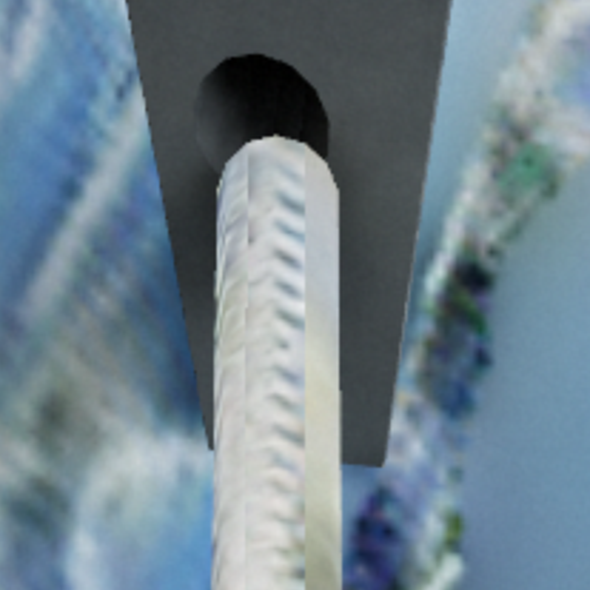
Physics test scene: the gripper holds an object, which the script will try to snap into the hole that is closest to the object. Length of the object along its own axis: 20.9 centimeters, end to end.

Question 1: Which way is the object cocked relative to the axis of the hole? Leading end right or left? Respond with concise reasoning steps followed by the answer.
Leading end at (277, 202)
50 mm back along its center line: (276, 510)
If it were straight, that would be at (238, 530)
The difference has a component of 33.8 px right
At about 7.02 px/mm, that's 33.8 / 7.02 = 4.8 mm
Its back end leans asin(4.8 / 50) = 6° that way, so its leading end points left
=> Left
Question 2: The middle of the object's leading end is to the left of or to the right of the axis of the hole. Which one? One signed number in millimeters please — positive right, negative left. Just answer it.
+3.5
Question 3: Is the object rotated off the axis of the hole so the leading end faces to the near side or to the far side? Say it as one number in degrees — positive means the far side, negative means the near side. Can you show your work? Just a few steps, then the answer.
If it were straight, the object would be seen about 46° from end-on
It's seen about 40° from end-on
Its back end leans 46 - 40 = 6° to the near side, so its leading end points to the far side
=> +6
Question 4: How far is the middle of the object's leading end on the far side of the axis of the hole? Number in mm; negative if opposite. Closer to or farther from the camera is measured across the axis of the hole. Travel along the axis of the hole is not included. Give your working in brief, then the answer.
Leading end at (277, 202), hole at (261, 131)
Gap along the axis ≈ 2.3 mm
Pushed straight in, it lands at (279, 188)
Its miss has a component of 50.8 px to the far side
Scale that way ≈ 6.75 px/mm
Offset = 50.8 / 6.75 = 7.5 mm
=> +7.5
